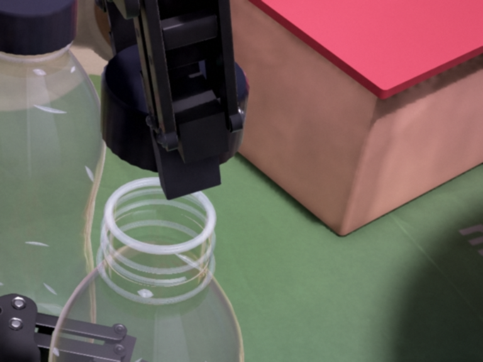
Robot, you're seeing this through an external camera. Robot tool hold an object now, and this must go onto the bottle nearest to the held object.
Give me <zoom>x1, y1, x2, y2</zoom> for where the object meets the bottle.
<zoom>0, 0, 290, 290</zoom>
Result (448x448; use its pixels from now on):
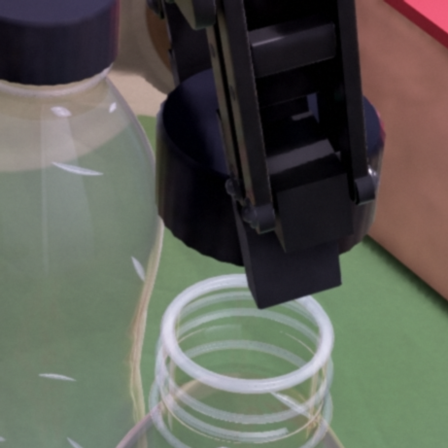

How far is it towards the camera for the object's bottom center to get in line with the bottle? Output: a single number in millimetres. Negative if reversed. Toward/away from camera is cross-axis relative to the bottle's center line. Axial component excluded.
2

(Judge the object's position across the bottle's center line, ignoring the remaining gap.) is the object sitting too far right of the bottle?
yes

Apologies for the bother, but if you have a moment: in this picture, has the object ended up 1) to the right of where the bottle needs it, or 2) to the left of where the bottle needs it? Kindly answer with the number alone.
1

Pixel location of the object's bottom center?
x=266, y=200

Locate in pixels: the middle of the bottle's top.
x=248, y=326

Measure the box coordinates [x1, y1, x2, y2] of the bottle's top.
[161, 272, 334, 386]

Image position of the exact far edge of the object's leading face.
x=271, y=138

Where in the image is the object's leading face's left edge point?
x=155, y=191

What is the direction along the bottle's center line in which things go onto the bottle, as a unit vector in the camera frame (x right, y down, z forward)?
[-0.12, 0.77, 0.63]

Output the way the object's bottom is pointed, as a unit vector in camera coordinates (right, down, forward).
[-0.10, 0.77, 0.63]

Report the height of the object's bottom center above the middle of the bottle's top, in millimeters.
29 mm

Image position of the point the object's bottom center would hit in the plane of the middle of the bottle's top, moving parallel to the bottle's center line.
x=255, y=319
